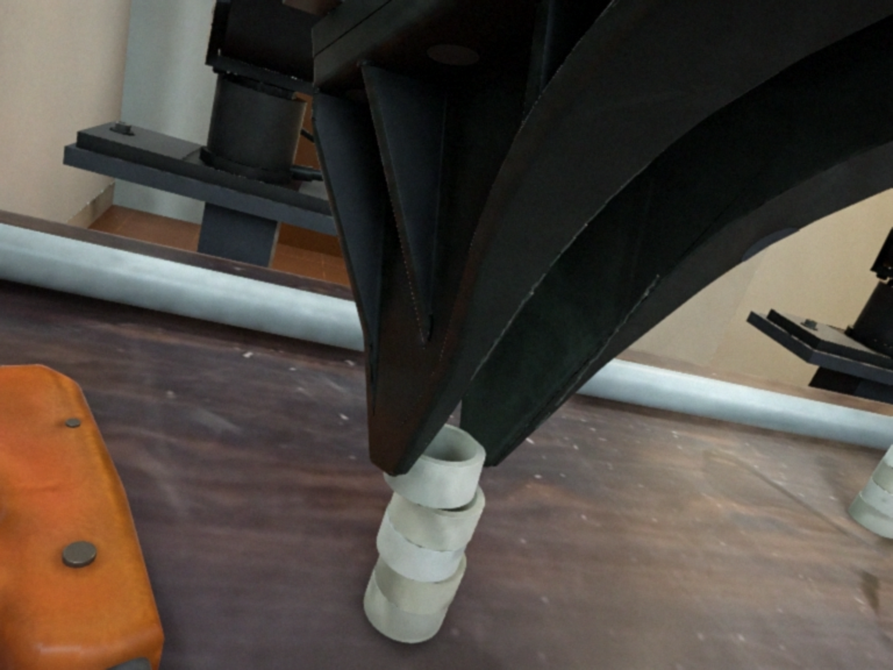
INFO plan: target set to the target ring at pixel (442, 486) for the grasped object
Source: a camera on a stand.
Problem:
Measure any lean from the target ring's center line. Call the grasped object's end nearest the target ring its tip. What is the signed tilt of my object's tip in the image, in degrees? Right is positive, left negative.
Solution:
4°

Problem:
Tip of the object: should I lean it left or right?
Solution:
Left.

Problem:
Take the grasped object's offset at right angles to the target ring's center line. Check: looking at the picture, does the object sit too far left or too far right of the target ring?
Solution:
Too far left

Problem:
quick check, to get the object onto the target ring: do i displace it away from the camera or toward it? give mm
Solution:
away from the camera, 5 mm

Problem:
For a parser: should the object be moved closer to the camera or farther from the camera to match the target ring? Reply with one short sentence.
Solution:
It should be moved farther from the camera.

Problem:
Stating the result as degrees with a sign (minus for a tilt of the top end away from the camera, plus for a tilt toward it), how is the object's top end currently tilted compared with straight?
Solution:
-4°

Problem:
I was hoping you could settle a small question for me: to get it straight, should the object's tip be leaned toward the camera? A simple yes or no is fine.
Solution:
No

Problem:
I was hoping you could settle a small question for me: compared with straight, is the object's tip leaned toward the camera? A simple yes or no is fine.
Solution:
Yes
